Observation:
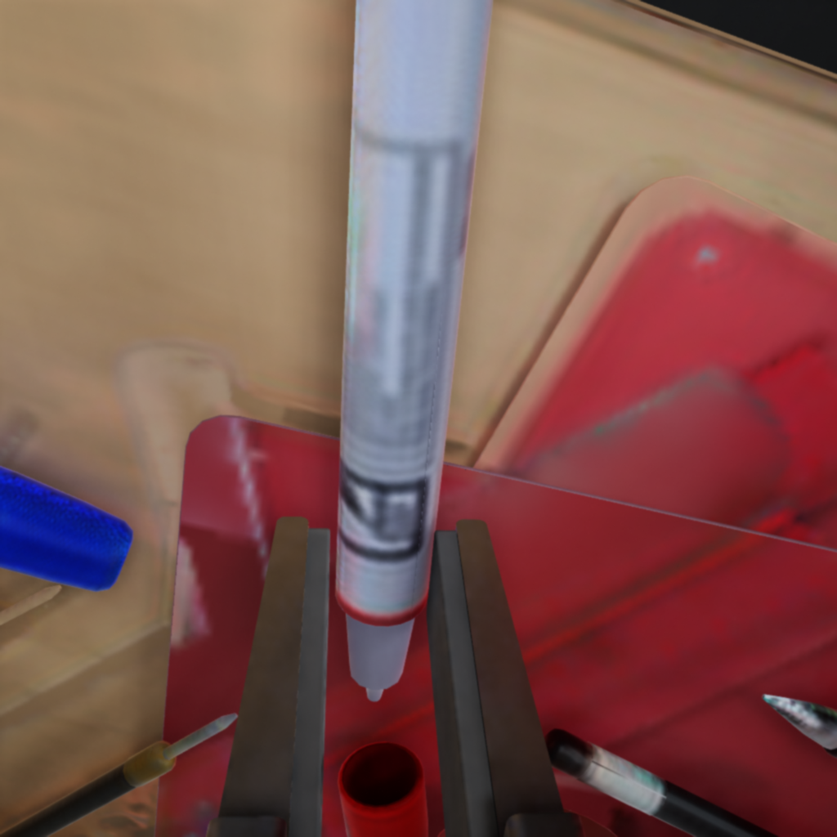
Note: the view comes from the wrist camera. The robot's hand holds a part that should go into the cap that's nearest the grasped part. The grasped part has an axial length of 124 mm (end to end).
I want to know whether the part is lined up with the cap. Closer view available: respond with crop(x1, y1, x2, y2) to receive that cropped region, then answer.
crop(210, 417, 630, 837)
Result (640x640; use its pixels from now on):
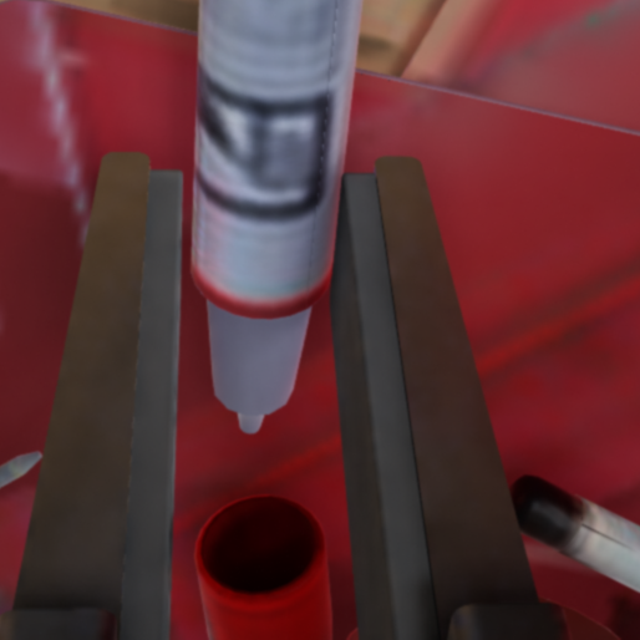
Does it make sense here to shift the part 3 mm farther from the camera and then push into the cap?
Not yet. Swing the part's tail end 8° left and 6° farther from the camera, pivoting on its leading end. Then make that move, and slide it straight in.
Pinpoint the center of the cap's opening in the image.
(259, 544)
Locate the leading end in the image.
(249, 425)
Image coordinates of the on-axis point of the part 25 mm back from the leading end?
(264, 263)
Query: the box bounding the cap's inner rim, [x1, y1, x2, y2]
[204, 499, 315, 591]
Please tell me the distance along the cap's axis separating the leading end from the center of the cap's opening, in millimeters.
23
